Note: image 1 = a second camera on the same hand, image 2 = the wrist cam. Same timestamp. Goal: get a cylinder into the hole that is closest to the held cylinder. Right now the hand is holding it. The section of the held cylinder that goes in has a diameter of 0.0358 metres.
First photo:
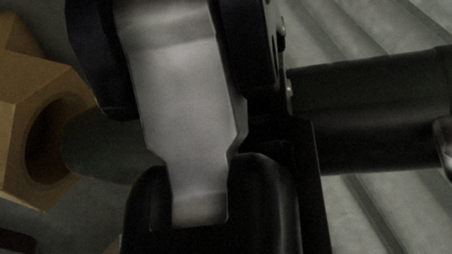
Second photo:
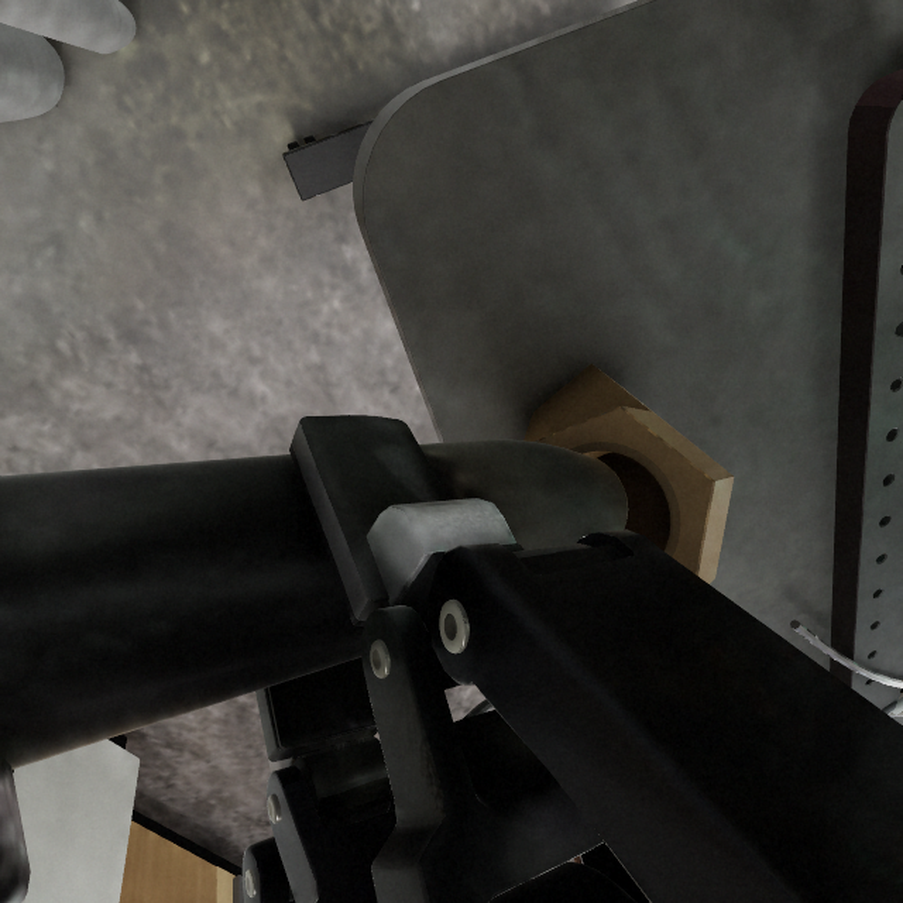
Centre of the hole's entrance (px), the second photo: (601, 518)
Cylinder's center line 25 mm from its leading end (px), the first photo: (131, 139)
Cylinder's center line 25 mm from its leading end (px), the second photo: (526, 516)
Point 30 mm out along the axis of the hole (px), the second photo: (560, 529)
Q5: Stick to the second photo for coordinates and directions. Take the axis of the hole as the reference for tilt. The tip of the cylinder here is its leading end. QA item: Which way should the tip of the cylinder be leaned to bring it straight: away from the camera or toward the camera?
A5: The tip should be leaned 20° away from the camera.
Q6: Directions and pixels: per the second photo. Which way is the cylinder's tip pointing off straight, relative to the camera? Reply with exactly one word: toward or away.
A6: toward
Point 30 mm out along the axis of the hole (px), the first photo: (122, 160)
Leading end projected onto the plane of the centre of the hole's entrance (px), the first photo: (65, 141)
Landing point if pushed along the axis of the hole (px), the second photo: (598, 502)
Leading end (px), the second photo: (591, 503)
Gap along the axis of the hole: 5.6 mm
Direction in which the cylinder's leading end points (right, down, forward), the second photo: [0.77, -0.07, 0.64]
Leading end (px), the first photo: (76, 145)
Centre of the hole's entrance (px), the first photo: (58, 141)
